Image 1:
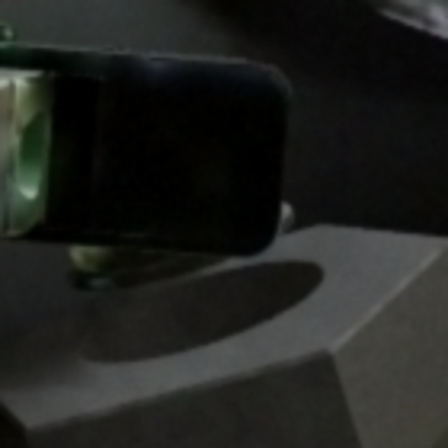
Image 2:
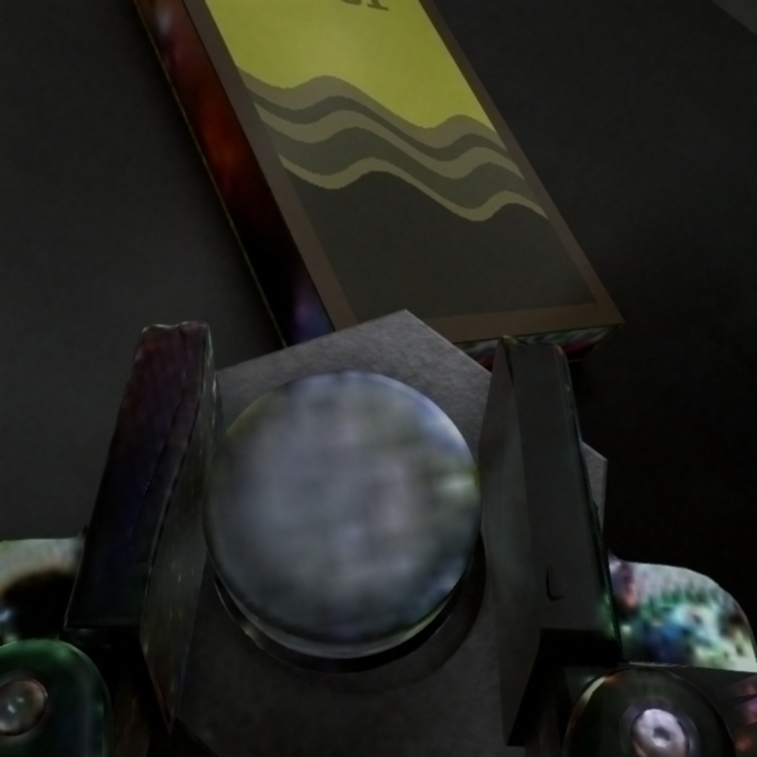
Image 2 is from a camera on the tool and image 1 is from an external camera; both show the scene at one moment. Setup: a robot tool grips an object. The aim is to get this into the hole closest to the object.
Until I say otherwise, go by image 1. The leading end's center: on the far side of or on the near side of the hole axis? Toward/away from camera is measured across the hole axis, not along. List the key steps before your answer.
Leading end at (182, 252), hole at (199, 308)
Gap along the axis ≈ 7.4 mm
Pushed straight in, it lands at (198, 302)
Its miss has a component of 5.3 px to the far side
Scale that way ≈ 1.84 px/mm
Offset = 5.3 / 1.84 = 2.9 mm
Answer: Far side

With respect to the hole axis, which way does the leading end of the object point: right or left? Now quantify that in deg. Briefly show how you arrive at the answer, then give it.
Leading end at (182, 252)
10 mm back along its center line: (161, 182)
If it were straight, that would be at (159, 183)
The difference has a component of 2.0 px right
At about 7.39 px/mm, that's 2.0 / 7.39 = 0.3 mm
Its rear end leans asin(0.3 / 10) = 2° that way, so its leading end points left
Answer: Left, 2°

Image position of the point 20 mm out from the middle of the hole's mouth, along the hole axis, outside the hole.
(154, 167)

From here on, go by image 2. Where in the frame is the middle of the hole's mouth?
(364, 549)

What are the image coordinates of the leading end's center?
(342, 537)

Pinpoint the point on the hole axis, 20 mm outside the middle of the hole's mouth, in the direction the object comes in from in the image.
(368, 514)

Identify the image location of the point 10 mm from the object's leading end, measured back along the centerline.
(341, 516)

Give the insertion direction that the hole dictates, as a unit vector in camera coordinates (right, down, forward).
[-0.03, 0.37, 0.93]

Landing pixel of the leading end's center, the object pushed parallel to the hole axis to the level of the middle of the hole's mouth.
(342, 548)
